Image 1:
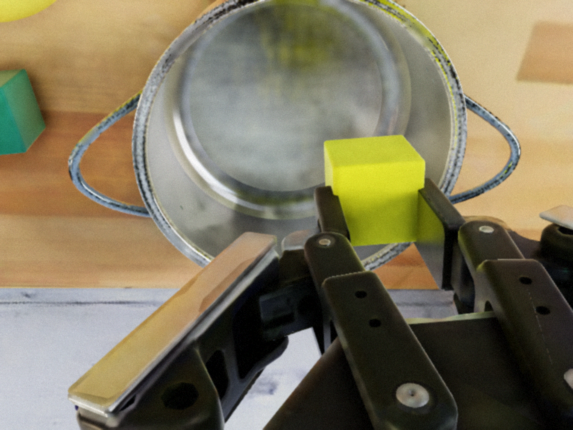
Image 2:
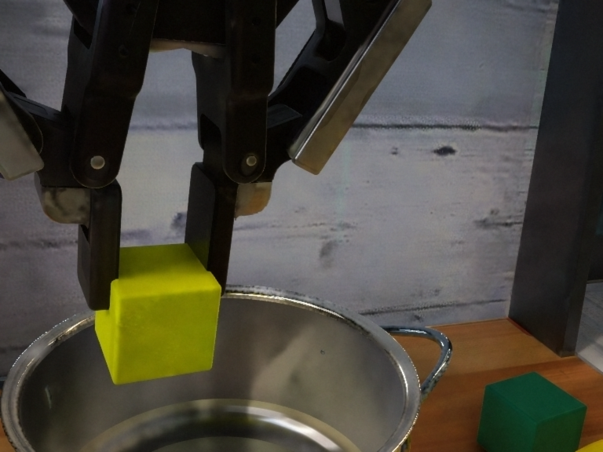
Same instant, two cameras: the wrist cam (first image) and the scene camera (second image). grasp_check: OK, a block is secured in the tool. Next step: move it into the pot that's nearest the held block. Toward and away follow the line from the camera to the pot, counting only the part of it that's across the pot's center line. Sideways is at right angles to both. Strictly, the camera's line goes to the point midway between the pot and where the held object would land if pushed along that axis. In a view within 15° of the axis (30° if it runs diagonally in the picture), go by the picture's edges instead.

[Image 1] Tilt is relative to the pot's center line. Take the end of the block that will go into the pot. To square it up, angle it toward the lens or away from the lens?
Toward the lens
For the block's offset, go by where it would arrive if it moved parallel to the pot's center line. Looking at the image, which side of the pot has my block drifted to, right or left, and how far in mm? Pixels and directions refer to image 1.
Right, 19.5 mm
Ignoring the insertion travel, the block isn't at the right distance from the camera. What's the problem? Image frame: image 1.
It's too far from the camera.
